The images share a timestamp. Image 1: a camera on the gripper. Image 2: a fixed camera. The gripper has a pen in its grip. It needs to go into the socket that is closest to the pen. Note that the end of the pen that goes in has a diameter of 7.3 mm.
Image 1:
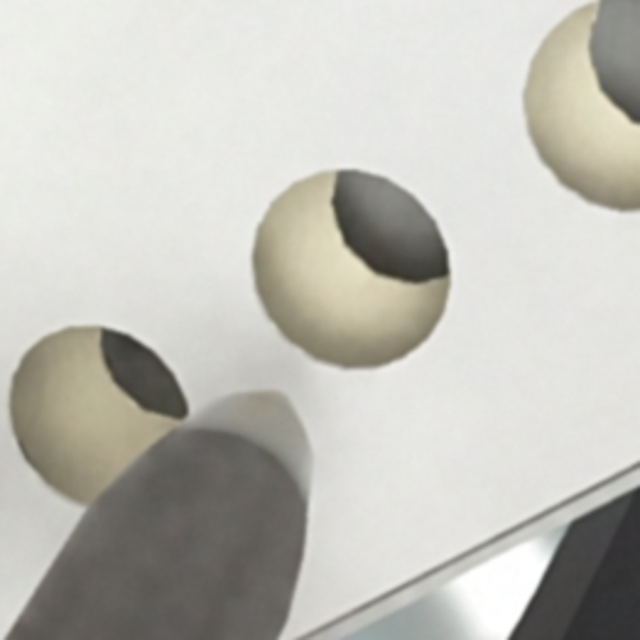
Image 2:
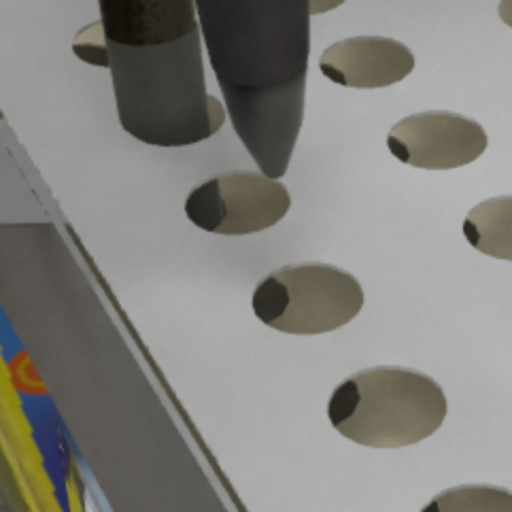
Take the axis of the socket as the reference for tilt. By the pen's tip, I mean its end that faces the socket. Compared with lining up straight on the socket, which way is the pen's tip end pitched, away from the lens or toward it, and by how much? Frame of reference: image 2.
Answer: Away from the lens, 5°

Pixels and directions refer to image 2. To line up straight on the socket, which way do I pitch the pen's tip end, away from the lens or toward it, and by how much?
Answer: Toward the lens, 5°

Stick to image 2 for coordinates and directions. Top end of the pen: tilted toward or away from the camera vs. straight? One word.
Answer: toward

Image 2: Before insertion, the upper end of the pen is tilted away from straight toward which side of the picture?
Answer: Left

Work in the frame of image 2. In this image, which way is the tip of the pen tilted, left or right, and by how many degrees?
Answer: Right, 3 degrees

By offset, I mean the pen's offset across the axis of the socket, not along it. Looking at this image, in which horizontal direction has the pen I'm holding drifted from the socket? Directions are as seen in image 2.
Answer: To the left.

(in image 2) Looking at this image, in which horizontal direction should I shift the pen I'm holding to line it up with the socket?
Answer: To the right.

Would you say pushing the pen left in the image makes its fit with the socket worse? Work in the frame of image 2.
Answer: Yes
